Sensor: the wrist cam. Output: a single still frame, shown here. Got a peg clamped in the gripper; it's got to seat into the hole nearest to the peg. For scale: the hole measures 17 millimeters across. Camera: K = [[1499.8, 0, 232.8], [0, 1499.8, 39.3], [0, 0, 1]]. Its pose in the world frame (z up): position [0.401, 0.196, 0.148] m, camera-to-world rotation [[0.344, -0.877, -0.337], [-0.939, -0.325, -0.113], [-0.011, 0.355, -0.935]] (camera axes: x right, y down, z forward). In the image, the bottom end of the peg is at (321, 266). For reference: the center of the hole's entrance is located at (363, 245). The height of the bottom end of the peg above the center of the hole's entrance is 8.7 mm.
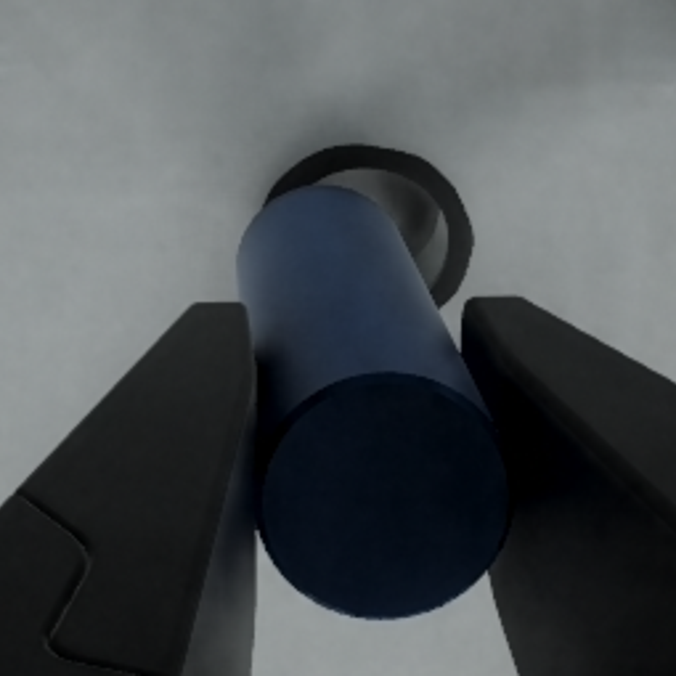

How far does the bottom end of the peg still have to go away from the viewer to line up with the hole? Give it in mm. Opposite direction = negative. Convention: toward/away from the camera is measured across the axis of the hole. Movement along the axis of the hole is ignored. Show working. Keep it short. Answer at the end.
Leading end at (321, 266), hole at (363, 245)
Gap along the axis ≈ 8.7 mm
Pushed straight in, it lands at (317, 223)
Its miss has a component of 27.6 px toward the viewer
Scale that way ≈ 8.91 px/mm
Offset = 27.6 / 8.91 = 3.1 mm
Answer: 3.1

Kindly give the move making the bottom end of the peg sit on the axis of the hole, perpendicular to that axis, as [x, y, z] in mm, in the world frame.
[-0.8, -5.2, 0.0]

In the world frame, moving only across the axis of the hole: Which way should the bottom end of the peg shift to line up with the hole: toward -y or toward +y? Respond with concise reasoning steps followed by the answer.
Move to the right ≈ 4.3 mm, along [0.46, -0.89, 0.00]
Move away from the viewer ≈ 3.1 mm, along [-0.89, -0.46, 0.00]
y: 4.3 × -0.89 + 3.1 × -0.46 = -5.3 mm
Answer: -y

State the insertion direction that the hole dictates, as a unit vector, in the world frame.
[0.00, 0.00, -1.00]

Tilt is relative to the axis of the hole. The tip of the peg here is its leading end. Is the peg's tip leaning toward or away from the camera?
It's leaning away from the camera.

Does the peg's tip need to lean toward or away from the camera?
It needs to lean toward the camera.

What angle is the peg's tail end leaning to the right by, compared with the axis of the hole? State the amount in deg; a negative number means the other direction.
3

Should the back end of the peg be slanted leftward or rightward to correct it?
It should be slanted leftward.

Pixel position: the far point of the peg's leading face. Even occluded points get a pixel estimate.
(332, 348)

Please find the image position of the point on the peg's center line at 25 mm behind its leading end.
(346, 357)

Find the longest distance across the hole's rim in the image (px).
172

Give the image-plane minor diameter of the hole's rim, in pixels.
151

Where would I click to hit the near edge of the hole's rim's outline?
(354, 168)

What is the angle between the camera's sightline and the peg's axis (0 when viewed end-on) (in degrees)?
17

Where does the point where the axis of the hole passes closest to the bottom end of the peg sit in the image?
(369, 290)

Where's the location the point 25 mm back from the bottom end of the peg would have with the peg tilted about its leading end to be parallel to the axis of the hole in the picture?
(335, 425)
